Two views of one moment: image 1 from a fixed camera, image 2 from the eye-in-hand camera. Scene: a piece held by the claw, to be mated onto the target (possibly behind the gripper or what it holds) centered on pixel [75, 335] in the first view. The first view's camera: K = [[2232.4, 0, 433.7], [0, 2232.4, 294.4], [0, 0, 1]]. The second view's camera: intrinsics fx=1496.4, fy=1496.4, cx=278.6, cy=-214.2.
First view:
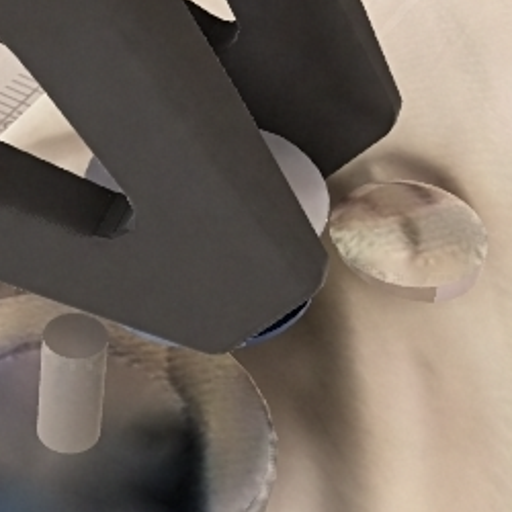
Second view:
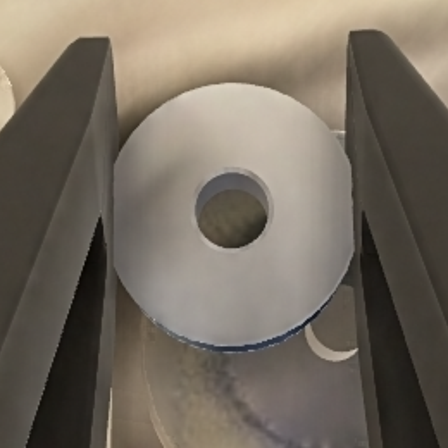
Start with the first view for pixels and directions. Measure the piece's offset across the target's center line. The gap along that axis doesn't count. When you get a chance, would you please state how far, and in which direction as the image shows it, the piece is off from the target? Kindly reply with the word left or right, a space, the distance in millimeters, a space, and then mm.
right 10.0 mm
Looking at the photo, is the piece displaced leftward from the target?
No
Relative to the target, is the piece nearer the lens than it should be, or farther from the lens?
Farther
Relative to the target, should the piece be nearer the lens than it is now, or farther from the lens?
Nearer
